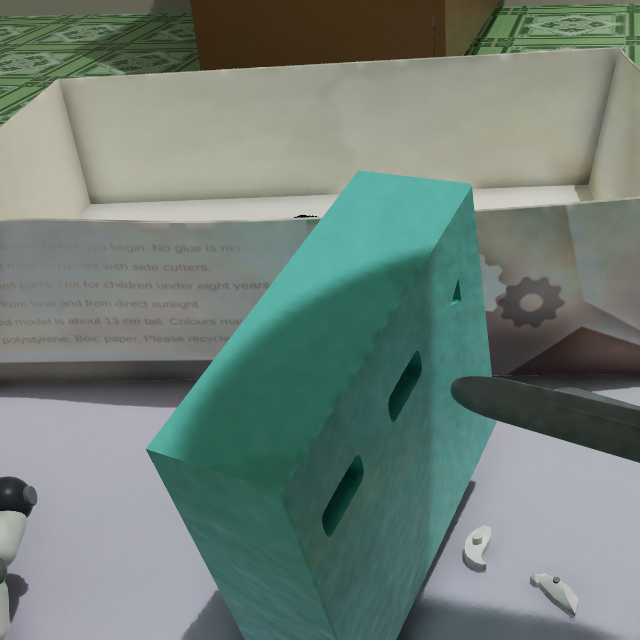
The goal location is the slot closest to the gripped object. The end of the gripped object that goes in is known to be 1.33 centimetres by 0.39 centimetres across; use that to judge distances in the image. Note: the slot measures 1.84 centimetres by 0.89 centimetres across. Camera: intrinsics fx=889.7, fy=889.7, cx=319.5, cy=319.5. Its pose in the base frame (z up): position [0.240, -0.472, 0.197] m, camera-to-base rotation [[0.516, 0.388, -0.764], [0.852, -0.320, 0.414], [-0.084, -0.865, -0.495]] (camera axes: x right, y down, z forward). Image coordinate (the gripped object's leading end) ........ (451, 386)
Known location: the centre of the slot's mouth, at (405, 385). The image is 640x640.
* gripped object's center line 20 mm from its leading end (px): (539, 409)
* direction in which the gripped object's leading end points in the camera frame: [-0.87, -0.21, 0.44]
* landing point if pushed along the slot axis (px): (399, 374)

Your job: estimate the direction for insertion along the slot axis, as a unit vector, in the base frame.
[-0.87, -0.49, 0.00]

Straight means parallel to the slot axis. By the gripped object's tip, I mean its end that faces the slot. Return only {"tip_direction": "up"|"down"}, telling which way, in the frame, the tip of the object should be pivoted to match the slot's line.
{"tip_direction": "down"}

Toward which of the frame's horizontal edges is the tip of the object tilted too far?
Toward the top edge

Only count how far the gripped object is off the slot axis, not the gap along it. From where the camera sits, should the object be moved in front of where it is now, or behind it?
behind

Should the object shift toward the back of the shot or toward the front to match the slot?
Toward the back

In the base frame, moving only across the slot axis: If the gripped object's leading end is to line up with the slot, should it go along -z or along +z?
-z

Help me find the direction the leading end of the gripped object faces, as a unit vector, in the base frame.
[-0.87, -0.49, 0.04]

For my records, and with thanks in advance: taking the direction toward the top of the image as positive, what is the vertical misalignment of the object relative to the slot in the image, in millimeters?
+2.3 mm

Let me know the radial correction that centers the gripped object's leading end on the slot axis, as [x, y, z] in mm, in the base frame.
[-1.3, 2.3, -4.8]

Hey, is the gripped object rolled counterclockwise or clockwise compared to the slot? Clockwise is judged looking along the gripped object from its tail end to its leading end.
clockwise
